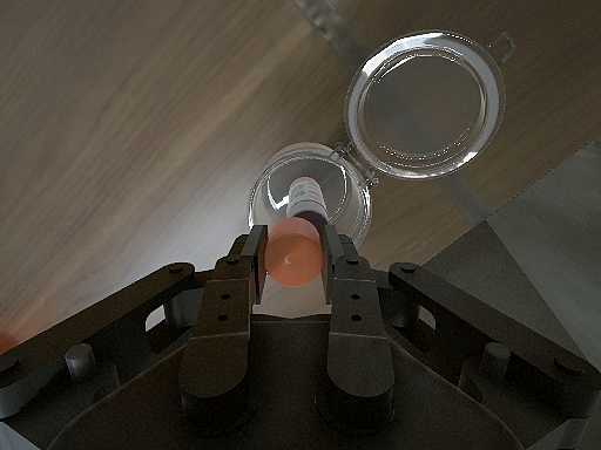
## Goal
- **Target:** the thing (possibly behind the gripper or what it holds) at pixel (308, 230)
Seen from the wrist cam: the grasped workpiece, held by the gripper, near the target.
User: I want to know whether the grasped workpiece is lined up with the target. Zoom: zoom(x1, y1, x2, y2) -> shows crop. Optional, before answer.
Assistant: zoom(220, 160, 350, 290)
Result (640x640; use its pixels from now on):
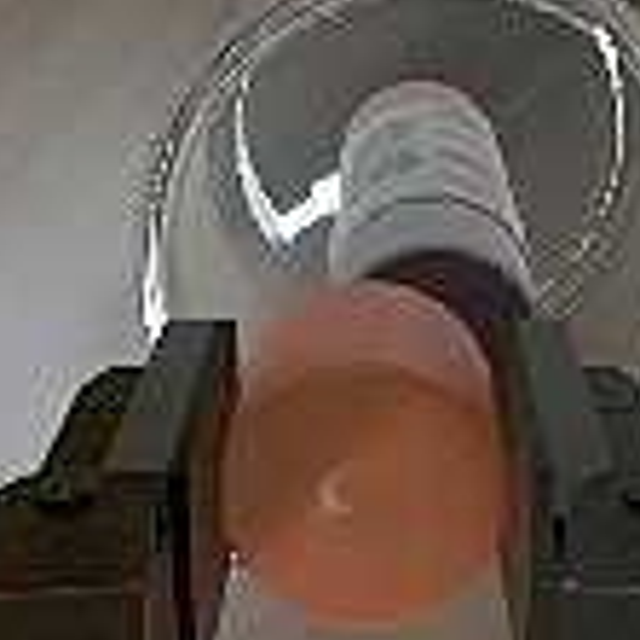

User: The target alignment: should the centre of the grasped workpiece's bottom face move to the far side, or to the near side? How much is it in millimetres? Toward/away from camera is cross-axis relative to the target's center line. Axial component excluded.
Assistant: 1.8 mm to the near side

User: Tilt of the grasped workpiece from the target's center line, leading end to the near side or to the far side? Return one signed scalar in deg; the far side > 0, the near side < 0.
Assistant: 0

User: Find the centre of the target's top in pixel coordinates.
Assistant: (436, 348)

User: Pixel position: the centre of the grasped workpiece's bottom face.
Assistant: (367, 403)

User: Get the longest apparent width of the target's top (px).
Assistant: 220

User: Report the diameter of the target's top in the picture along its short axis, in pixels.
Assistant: 207

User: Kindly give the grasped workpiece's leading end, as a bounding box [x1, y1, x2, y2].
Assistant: [240, 281, 493, 519]

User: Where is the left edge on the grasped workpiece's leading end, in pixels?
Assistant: (240, 407)

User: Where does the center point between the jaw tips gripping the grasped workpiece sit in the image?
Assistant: (365, 436)

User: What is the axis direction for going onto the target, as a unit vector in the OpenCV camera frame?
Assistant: [-0.01, -0.32, 0.95]

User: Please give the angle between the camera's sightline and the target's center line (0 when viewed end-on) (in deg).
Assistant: 20

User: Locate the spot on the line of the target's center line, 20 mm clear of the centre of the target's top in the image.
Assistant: (442, 415)

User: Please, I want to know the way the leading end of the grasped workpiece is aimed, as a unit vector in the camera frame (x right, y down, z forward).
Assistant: [-0.01, -0.32, 0.95]

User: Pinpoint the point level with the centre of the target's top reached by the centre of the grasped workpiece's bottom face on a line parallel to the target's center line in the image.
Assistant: (368, 365)

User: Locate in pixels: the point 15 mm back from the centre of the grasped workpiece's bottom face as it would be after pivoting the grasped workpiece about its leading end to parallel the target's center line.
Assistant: (365, 460)

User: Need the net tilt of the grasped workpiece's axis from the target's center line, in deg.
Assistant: 0
